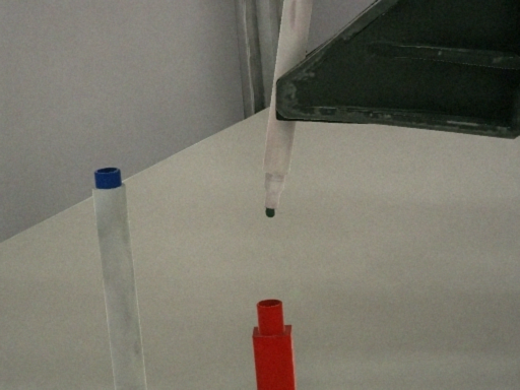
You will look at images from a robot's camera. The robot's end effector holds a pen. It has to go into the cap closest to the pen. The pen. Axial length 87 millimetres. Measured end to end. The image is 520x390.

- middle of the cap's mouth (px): (269, 303)
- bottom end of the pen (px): (269, 217)
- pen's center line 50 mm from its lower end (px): (289, 70)
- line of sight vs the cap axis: 72°
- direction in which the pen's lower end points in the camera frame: [-0.13, 0.98, 0.17]
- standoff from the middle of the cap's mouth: 30.0 mm
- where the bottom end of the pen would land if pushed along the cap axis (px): (276, 301)
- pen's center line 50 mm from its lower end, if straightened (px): (257, 71)
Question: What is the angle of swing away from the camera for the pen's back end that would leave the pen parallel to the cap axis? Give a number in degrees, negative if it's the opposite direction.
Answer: -5
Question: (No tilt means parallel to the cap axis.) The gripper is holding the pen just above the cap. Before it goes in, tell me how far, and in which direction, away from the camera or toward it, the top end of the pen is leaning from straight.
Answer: 5 degrees, away from the camera
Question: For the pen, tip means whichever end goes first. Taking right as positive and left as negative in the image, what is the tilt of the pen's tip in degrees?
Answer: -12°
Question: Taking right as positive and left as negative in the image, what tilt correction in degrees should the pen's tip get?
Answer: 12°
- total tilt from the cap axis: 13°
